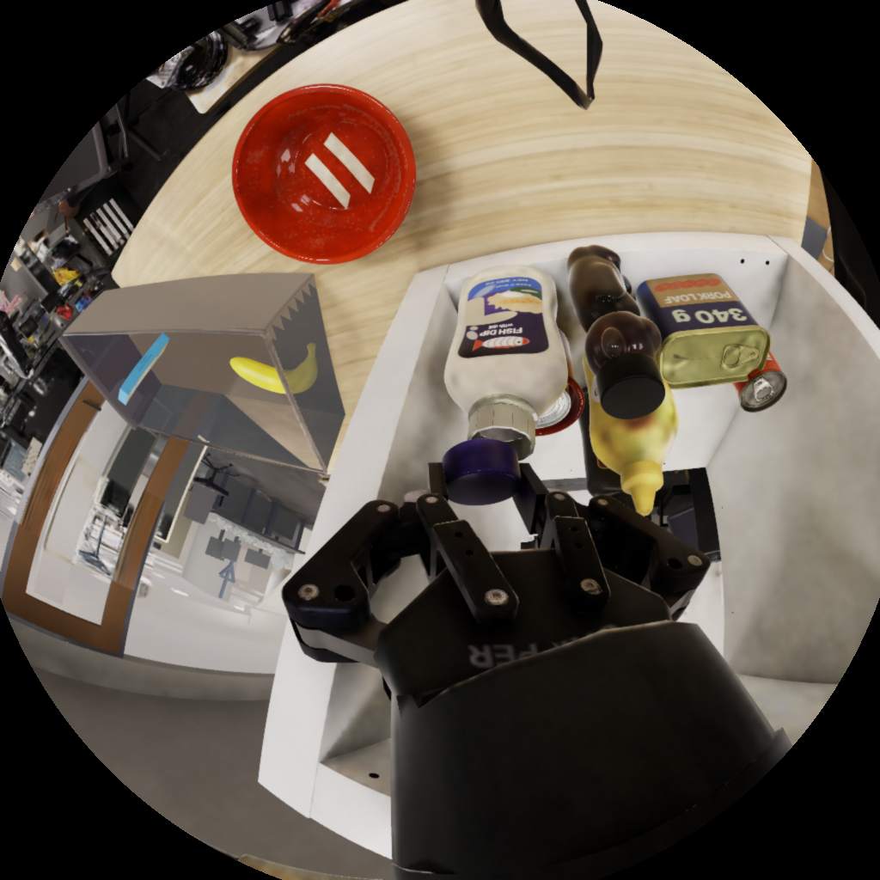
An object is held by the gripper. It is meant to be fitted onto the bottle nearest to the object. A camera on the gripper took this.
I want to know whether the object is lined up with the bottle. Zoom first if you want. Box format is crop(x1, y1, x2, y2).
crop(390, 370, 550, 530)
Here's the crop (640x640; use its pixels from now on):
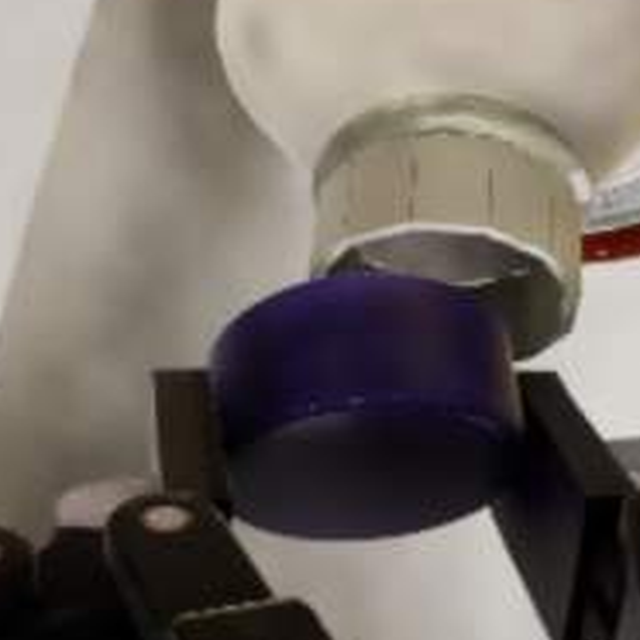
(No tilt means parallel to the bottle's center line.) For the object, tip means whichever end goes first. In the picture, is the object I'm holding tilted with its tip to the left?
Yes
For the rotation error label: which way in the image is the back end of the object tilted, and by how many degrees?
Right, 11°
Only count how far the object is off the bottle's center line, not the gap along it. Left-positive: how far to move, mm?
-10.7 mm
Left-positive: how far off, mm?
10.7 mm
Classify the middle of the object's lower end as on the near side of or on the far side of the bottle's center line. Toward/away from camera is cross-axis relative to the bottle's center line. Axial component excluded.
Far side
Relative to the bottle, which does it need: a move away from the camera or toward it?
toward
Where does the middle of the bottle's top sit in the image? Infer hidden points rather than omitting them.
[443, 303]
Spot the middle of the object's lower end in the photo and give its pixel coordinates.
[356, 360]
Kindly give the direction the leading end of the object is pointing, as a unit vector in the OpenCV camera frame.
[-0.03, -0.83, 0.56]
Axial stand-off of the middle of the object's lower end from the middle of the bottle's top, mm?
7.2 mm
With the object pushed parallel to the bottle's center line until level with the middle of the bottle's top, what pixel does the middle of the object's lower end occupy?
[361, 313]
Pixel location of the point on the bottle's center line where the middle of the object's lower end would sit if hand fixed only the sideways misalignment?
[439, 351]
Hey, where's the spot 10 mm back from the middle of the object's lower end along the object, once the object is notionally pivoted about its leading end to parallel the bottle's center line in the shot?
[348, 428]
